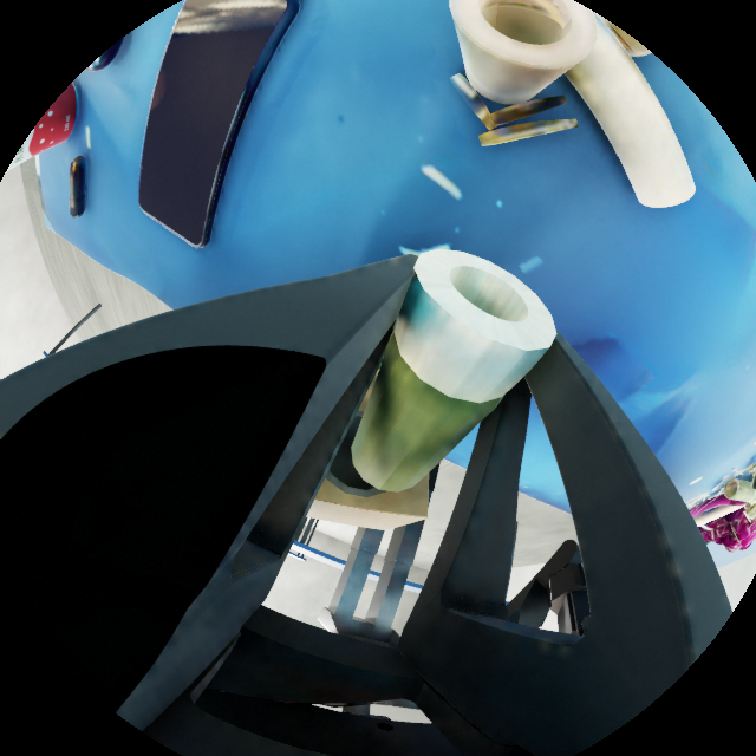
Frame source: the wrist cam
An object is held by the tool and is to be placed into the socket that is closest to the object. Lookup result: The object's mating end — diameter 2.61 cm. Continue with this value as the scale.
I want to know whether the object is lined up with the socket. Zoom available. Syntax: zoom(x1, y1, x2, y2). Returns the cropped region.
zoom(260, 260, 610, 610)
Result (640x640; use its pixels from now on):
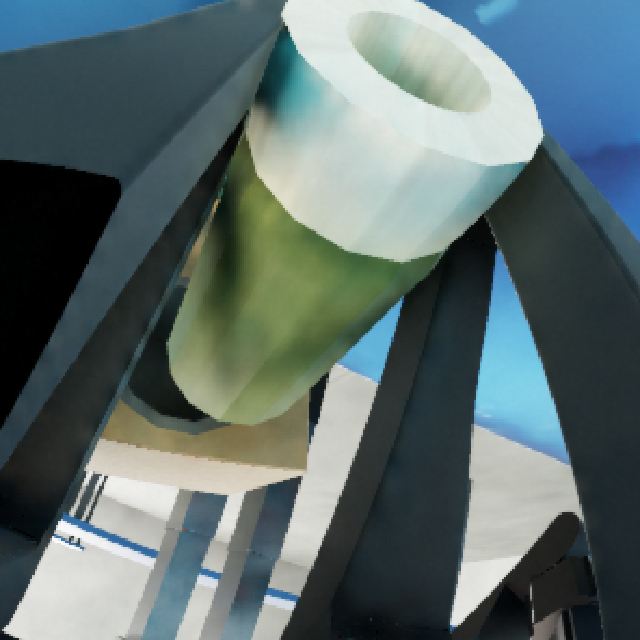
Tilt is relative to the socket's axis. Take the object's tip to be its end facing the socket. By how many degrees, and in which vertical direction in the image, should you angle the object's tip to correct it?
3° up
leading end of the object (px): (239, 356)
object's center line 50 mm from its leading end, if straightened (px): (415, 192)
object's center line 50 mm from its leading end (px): (360, 161)
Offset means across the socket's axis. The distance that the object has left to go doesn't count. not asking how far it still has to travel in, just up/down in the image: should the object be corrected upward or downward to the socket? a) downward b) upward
b
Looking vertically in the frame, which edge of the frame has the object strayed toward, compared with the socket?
The bottom edge
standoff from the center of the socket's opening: 8.3 mm
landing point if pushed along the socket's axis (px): (222, 370)
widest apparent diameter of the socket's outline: 143 px
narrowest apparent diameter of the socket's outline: 126 px
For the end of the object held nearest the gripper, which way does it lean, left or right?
left
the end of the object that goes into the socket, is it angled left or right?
right
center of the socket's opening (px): (186, 350)
